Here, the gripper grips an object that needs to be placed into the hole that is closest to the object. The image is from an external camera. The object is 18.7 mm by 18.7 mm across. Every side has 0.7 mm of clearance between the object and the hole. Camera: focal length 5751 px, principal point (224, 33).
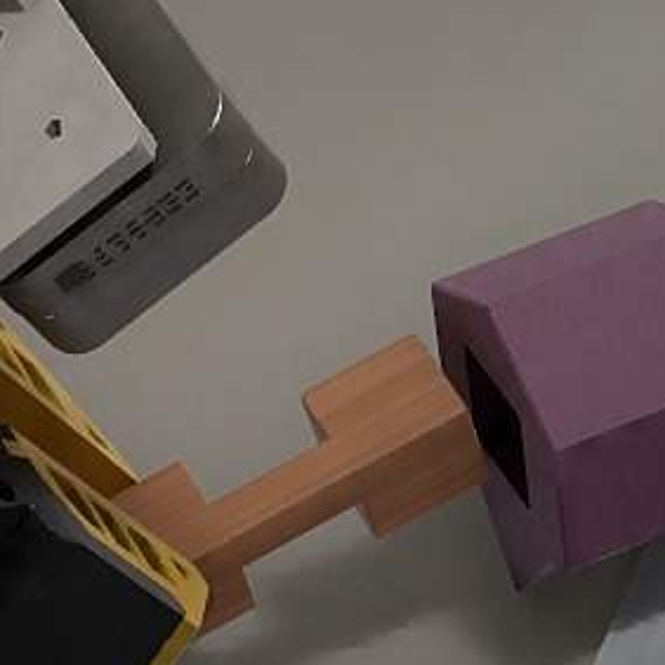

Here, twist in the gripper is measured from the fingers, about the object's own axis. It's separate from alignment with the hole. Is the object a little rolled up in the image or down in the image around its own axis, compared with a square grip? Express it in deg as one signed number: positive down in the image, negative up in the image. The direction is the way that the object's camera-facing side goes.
-1.3
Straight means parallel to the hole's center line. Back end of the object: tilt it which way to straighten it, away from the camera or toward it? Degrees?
Toward the camera, 7.7°
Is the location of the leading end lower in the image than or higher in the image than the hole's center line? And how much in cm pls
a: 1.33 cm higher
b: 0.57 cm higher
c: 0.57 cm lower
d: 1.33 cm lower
b
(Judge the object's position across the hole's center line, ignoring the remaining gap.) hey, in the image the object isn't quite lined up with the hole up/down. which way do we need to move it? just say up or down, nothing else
down
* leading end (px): (453, 403)
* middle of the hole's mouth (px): (496, 426)
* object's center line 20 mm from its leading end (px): (341, 465)
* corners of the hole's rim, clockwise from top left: (463, 340), (520, 417), (530, 512), (474, 434)
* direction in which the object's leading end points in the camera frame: [0.87, -0.47, 0.12]
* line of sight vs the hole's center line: 74.8°
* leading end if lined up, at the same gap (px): (470, 436)
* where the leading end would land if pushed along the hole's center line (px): (480, 393)
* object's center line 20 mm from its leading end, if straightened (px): (336, 449)
